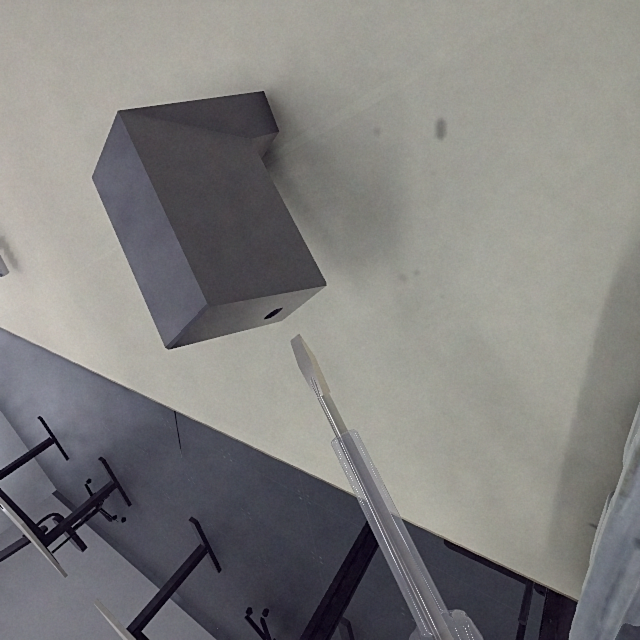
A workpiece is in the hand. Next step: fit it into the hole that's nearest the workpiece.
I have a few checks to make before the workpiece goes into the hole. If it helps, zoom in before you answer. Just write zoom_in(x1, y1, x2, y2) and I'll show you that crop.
zoom_in(200, 250, 390, 440)
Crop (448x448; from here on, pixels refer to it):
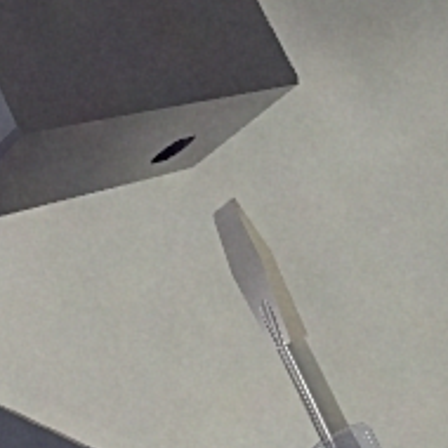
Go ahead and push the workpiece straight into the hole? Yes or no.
No. Swing the workpiece's back end 5° away from the camera, pivoting on its leading end. Shift the workpiece 1.9 mm left and 1.7 mm towards the camera. Then slide it straight in.
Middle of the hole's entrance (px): [172, 150]
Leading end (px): [223, 206]
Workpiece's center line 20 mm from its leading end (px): [321, 406]
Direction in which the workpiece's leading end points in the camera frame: [-0.44, -0.86, 0.26]
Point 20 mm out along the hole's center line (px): [270, 348]
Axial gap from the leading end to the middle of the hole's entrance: 6.5 mm
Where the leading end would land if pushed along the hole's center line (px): [192, 144]
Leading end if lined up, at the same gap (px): [203, 213]
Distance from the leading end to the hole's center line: 2.5 mm
